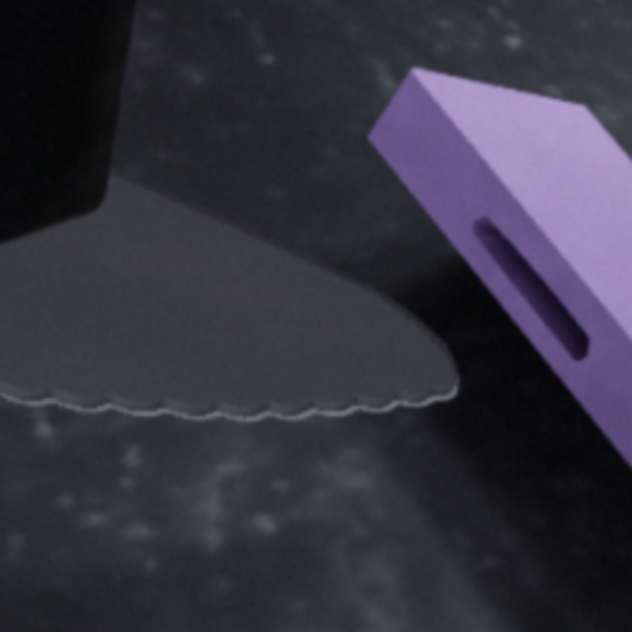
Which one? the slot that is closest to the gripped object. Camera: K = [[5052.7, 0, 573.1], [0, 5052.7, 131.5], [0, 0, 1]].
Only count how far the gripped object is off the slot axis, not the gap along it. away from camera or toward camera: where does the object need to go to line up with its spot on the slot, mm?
toward camera, 2.9 mm

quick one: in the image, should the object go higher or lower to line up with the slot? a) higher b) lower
a

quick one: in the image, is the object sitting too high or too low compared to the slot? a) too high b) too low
b

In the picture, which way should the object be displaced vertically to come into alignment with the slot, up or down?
Up
